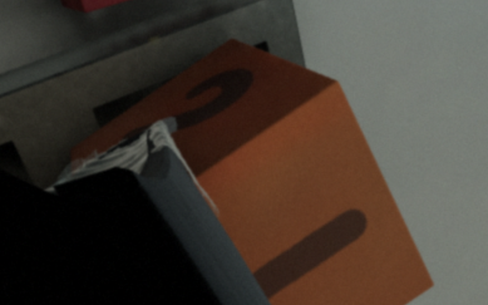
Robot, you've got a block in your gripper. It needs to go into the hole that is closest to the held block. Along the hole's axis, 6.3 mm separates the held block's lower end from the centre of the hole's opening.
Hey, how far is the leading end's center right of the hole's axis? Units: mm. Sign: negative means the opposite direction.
-4.7
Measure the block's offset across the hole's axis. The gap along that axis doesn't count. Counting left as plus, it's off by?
4.7 mm
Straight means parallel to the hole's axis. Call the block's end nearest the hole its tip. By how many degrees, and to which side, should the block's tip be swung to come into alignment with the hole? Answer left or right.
5.0 degrees, left
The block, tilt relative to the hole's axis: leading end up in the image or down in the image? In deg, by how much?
Up, 2.6°
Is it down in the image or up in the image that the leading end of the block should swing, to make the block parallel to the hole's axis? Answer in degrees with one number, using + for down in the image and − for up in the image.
2.6
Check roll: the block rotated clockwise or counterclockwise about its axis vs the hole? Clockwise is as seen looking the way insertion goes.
Counterclockwise
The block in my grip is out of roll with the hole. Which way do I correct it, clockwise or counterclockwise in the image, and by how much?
Clockwise, by 15.1°.
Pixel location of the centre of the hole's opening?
x=208, y=158
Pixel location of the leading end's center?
x=201, y=166
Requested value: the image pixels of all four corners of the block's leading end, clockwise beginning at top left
x=69, y=148, x=232, y=36, x=313, y=181, x=174, y=276
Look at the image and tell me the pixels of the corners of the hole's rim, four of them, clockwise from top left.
x=92, y=108, x=266, y=40, x=302, y=198, x=155, y=266
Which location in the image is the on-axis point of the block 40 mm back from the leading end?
x=255, y=246
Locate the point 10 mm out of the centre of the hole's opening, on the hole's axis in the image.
x=222, y=170
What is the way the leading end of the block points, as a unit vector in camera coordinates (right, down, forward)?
[-0.22, -0.35, 0.91]
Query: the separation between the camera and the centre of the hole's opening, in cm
13.6 cm
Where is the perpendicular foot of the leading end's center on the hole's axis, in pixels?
x=216, y=165
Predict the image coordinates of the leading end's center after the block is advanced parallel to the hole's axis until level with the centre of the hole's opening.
x=193, y=158
